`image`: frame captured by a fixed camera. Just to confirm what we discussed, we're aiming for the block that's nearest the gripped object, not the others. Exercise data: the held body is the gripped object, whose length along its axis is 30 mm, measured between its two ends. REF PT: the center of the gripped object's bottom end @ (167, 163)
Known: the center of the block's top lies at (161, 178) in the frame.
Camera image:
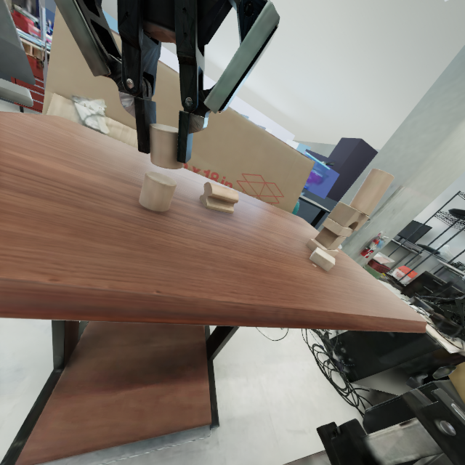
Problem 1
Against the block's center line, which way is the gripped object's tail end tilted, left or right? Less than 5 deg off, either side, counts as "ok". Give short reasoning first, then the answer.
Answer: Leading end at (167, 163)
30 mm back along its center line: (167, 127)
If it were straight, that would be at (176, 130)
The difference has a component of 9.1 px left
At about 1.33 px/mm, that's 9.1 / 1.33 = 6.8 mm
Its tail end leans asin(6.8 / 30) = 13° that way, so its leading end points right
Answer: Left

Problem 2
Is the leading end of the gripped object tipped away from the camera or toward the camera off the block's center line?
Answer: Away
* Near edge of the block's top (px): (160, 182)
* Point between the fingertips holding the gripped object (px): (166, 156)
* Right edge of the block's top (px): (177, 183)
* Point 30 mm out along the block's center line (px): (170, 146)
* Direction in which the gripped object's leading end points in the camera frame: [-0.24, 0.78, 0.58]
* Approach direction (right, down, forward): [-0.43, 0.80, 0.42]
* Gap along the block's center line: 13.5 mm
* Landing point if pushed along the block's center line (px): (163, 177)
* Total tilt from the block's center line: 14 deg
